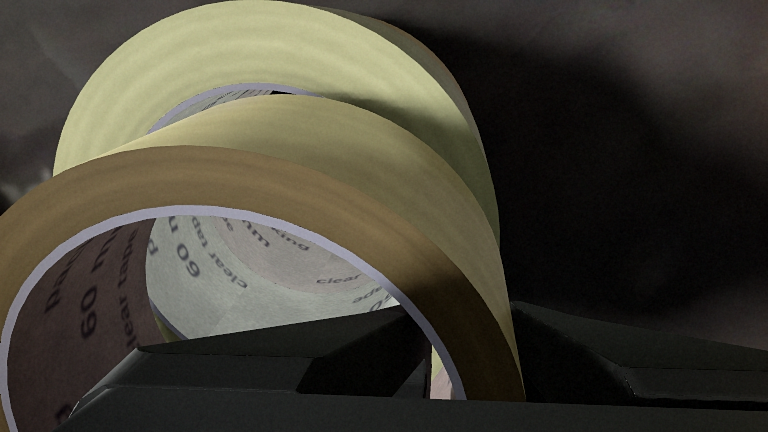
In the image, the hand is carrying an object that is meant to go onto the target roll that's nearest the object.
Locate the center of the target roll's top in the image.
(268, 242)
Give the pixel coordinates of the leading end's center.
(299, 298)
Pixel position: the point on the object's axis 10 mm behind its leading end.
(287, 320)
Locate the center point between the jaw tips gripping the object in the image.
(469, 331)
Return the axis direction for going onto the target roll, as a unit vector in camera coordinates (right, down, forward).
[0.11, -0.31, 0.95]
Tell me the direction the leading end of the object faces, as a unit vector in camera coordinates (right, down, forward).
[0.12, -0.35, 0.93]
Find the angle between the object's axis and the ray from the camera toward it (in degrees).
32°
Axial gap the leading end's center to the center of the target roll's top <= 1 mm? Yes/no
no
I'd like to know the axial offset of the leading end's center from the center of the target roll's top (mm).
8 mm
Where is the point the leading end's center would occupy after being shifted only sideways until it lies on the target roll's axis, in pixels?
(258, 254)
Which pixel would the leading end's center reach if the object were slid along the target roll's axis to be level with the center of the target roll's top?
(306, 285)
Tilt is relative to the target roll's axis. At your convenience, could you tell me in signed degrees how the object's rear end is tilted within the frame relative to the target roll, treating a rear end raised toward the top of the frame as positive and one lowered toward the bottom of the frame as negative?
-2°
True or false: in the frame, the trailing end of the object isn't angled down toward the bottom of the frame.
False
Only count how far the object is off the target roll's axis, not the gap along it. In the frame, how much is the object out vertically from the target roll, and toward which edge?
11 mm, toward the bottom edge
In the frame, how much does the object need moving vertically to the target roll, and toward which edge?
11 mm, toward the top edge
